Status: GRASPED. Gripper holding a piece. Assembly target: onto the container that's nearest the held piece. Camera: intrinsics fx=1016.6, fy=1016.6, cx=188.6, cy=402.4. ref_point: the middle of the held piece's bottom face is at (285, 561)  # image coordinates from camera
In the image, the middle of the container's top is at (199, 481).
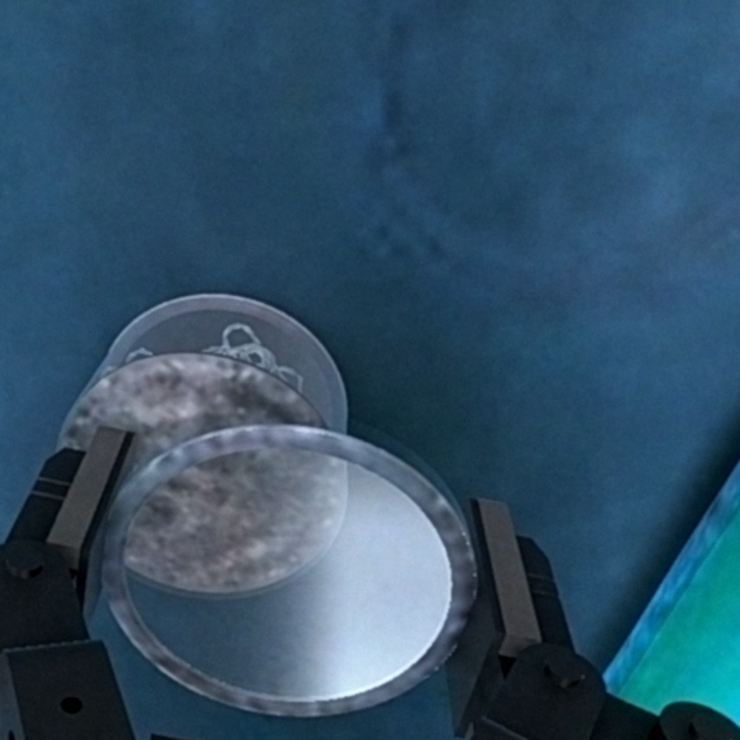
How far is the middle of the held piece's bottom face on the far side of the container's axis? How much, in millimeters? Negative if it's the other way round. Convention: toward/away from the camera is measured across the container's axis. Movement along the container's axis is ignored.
-9.7

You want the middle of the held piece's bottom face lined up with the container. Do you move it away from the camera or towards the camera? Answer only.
Away

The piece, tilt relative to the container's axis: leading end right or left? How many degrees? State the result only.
Left, 1°

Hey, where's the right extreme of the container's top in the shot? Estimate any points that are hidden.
(345, 514)

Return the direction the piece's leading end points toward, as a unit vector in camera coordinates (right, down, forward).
[0.15, -0.51, 0.84]

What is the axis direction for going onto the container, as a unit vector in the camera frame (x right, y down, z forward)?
[0.17, -0.50, 0.85]

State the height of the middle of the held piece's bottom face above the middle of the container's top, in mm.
30.2 mm

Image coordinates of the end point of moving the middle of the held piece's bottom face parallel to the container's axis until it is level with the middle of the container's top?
(300, 462)

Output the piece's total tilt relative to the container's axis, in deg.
2°
